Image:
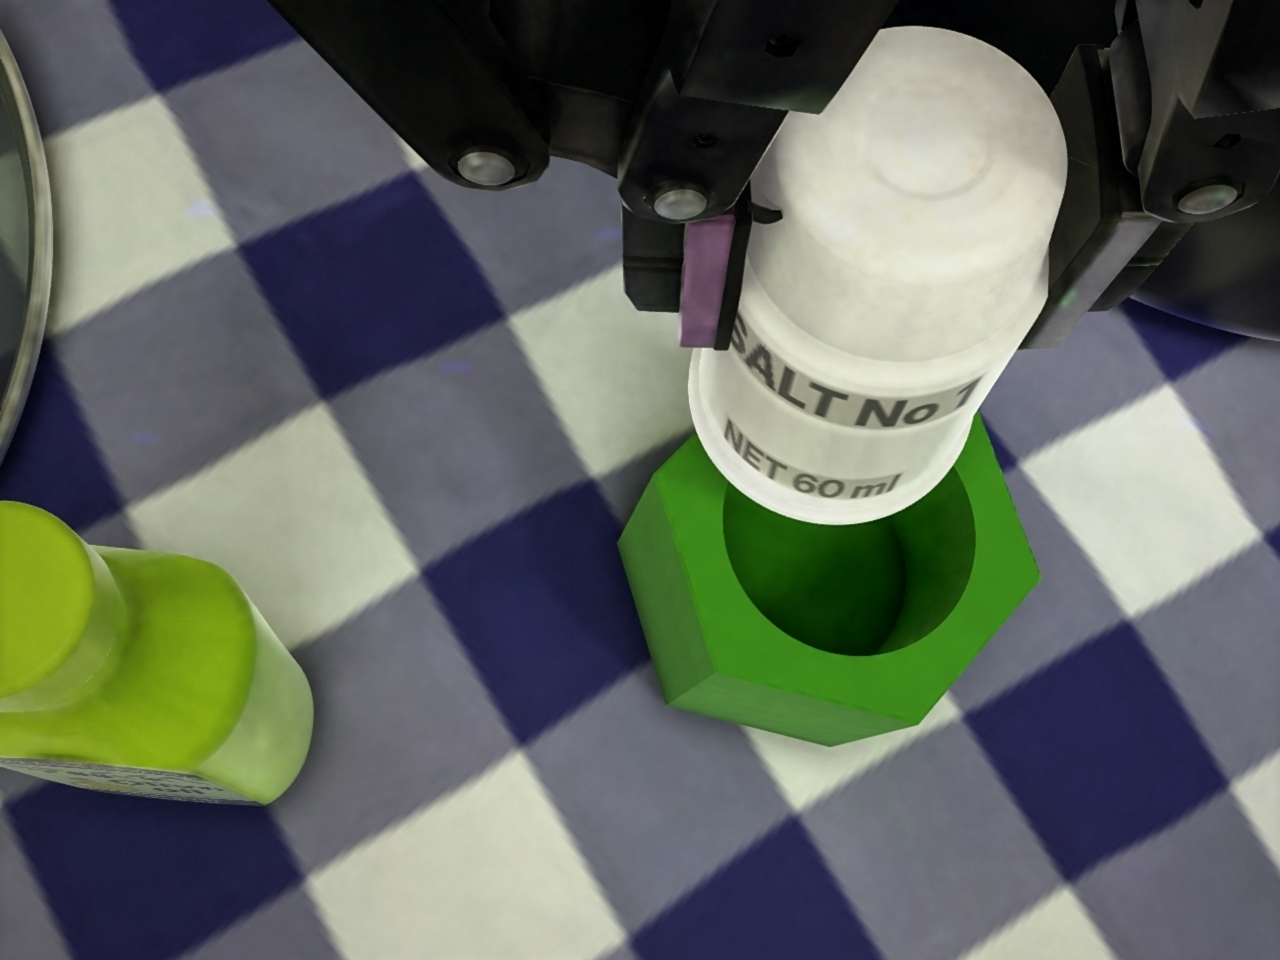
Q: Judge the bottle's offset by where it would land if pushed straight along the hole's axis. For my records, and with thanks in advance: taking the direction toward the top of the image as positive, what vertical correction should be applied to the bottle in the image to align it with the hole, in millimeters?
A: -15.6 mm

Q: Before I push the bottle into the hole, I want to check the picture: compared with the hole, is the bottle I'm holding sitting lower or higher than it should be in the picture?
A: higher

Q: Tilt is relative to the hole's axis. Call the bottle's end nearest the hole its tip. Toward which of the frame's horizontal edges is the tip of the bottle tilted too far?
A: Toward the bottom edge

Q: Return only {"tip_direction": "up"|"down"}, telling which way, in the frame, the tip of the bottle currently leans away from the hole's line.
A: {"tip_direction": "down"}

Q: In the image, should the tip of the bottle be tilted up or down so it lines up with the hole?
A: up

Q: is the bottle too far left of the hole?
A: yes

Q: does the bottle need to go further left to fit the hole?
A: no

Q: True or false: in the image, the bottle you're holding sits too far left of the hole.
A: True

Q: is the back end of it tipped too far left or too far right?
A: left

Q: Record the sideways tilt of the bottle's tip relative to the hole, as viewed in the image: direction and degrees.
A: Right, 8°

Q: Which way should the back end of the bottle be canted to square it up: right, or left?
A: It should be canted right.
